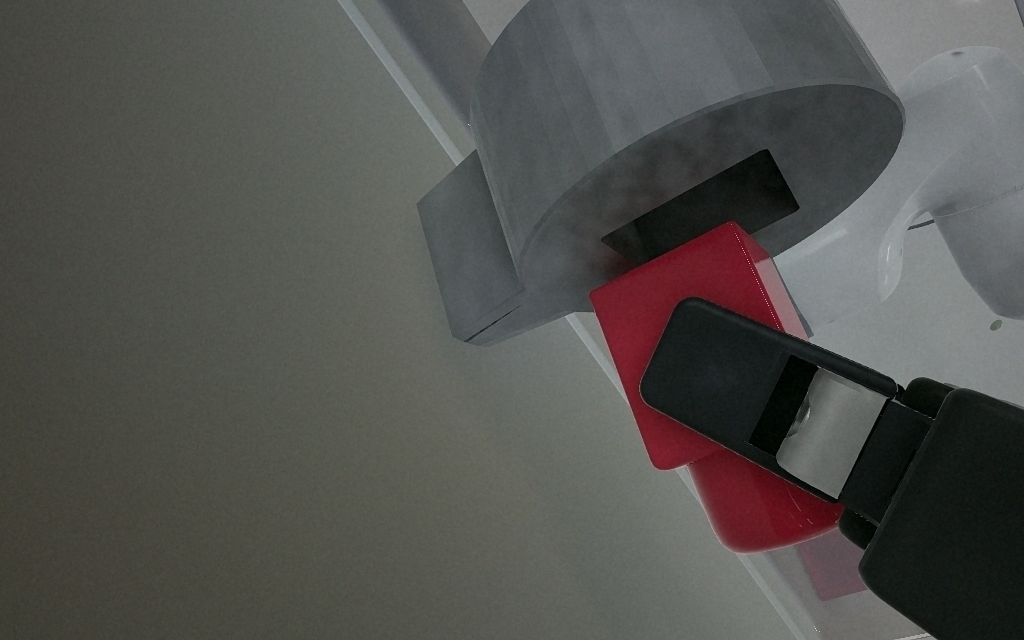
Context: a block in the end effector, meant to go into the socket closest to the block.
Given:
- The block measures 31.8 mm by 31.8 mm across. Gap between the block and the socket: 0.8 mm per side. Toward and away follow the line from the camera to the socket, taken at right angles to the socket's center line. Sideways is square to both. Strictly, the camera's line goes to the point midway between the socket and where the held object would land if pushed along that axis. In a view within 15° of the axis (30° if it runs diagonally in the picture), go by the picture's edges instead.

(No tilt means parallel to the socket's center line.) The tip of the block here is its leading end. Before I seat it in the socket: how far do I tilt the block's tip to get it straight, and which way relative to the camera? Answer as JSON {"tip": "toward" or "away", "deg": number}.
{"tip": "away", "deg": 4}
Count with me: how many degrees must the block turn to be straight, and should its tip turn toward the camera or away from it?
4 degrees, away from the camera.
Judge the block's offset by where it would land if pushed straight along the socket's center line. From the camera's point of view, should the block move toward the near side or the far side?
Toward the near side.
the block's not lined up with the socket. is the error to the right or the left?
to the left
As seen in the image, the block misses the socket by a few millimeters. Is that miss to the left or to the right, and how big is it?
To the left, 8.1 mm
